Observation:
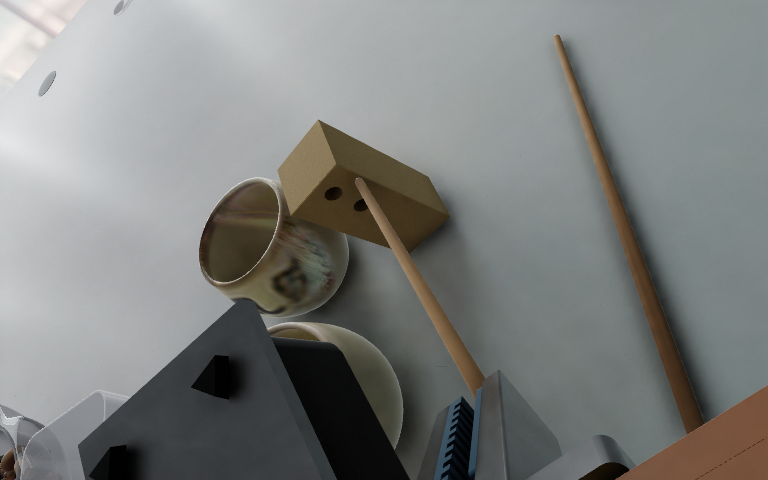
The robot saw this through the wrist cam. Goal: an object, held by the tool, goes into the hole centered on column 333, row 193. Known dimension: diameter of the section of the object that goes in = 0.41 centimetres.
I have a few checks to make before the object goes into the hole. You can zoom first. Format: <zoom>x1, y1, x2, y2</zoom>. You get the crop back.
<zoom>310, 130, 410, 230</zoom>
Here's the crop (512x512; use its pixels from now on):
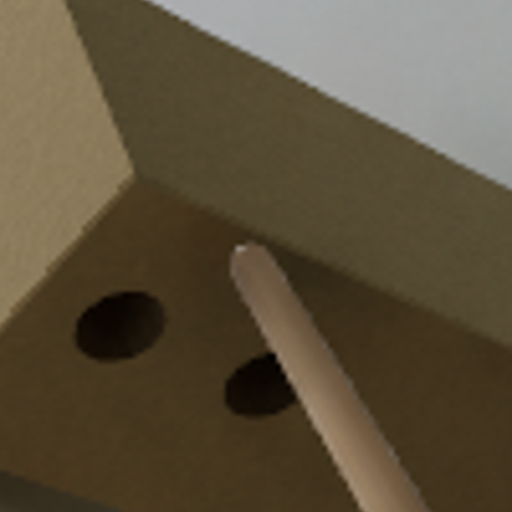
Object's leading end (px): (244, 254)
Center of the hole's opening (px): (120, 327)
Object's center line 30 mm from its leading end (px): (374, 474)
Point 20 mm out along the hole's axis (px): (184, 494)
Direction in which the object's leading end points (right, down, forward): [-0.37, -0.65, 0.67]
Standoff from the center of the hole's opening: 0.0021 m
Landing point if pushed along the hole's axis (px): (237, 237)

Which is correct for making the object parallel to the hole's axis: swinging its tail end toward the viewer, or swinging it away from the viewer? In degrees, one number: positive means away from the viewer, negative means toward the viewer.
+6

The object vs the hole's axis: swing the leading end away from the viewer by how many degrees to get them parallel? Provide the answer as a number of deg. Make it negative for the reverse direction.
-6

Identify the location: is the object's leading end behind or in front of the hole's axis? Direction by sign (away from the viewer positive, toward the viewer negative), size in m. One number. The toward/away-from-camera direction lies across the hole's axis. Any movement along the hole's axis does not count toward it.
-0.0049

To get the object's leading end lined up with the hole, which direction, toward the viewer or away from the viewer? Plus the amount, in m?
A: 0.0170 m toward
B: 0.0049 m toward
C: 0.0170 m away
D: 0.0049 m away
D

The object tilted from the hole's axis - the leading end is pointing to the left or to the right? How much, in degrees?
Left, 4°

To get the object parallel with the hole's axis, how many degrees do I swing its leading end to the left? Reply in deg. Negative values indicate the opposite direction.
-4

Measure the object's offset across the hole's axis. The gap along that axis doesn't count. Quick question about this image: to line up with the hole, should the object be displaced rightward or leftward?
It should be displaced leftward.
